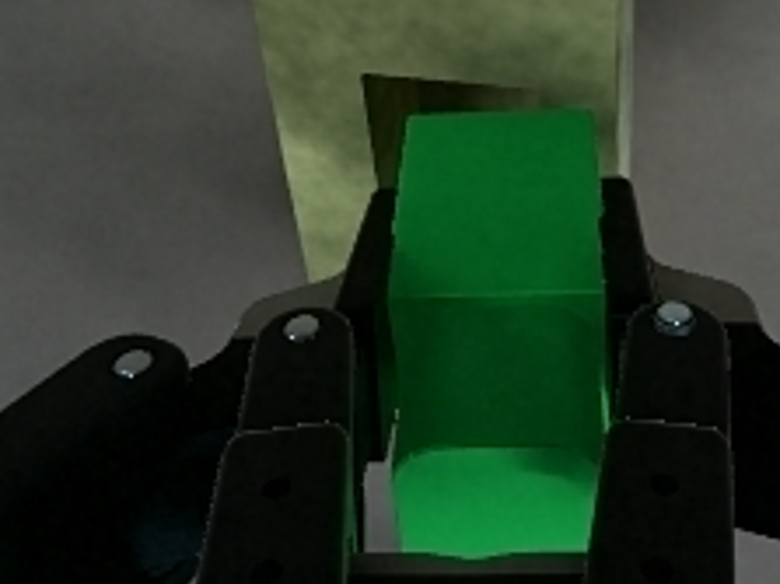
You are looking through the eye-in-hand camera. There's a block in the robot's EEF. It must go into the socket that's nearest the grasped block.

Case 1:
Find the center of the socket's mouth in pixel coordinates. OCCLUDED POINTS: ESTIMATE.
x=460, y=210
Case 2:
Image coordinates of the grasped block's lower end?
x=509, y=241
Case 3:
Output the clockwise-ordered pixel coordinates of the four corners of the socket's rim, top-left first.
x=360, y=72, x=539, y=89, x=547, y=331, x=395, y=310
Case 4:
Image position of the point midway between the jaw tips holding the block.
x=504, y=236
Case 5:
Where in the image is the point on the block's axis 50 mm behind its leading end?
x=507, y=530
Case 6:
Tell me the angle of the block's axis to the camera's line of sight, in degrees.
48.7 degrees
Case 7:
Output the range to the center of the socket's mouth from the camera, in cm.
19.8 cm
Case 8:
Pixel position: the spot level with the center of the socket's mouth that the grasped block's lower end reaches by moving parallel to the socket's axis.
x=514, y=218
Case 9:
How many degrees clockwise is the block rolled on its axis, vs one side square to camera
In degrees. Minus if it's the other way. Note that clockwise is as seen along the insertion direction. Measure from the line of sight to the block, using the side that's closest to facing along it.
-3.1
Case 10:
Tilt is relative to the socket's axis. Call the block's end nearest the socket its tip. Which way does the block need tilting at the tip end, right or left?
Right
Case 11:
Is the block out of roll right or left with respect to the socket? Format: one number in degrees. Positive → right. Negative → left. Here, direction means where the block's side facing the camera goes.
-0.5
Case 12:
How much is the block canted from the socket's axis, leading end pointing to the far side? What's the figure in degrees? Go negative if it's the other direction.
2.9
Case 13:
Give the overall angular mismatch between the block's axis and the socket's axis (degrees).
10.1 degrees
